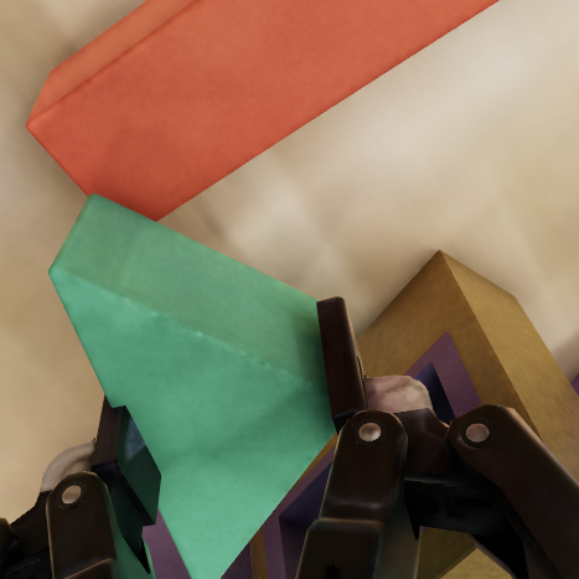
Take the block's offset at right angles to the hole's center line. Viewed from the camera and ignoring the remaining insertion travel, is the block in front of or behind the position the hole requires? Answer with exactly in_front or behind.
in_front
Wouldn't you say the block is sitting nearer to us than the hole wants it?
Yes
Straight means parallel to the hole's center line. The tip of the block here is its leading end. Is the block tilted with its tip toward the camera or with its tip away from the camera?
It's tilted 9.7° with its tip toward the camera.
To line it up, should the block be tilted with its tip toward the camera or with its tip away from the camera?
Tilt it 9.7° with its tip away from the camera.
